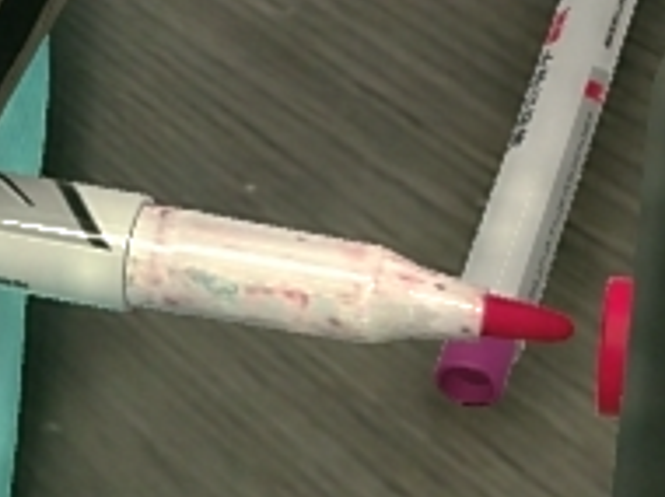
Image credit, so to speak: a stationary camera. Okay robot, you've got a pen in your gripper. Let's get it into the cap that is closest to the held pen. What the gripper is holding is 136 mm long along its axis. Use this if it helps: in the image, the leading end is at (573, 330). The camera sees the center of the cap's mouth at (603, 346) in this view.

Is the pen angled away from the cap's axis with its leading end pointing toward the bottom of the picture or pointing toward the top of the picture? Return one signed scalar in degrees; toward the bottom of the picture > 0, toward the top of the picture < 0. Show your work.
Leading end at (573, 330)
30 mm back along its center line: (209, 266)
If it were straight, that would be at (207, 299)
The difference has a component of 33.1 px toward the top of the picture
At about 11.88 px/mm, that's 33.1 / 11.88 = 2.8 mm
Its back end leans asin(2.8 / 30) = 5° that way, so its leading end points toward the bottom of the picture
Answer: 5
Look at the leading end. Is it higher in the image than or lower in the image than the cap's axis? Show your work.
Leading end at (573, 330), cap at (603, 346)
Gap along the axis ≈ 2.6 mm
Pushed straight in, it lands at (606, 333)
Its miss has a component of 13.7 px toward the top of the picture
Scale that way ≈ 12.79 px/mm
Offset = 13.7 / 12.79 = 1.1 mm
Answer: higher
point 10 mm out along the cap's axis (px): (471, 335)
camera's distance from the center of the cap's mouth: 16.1 cm
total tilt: 6°
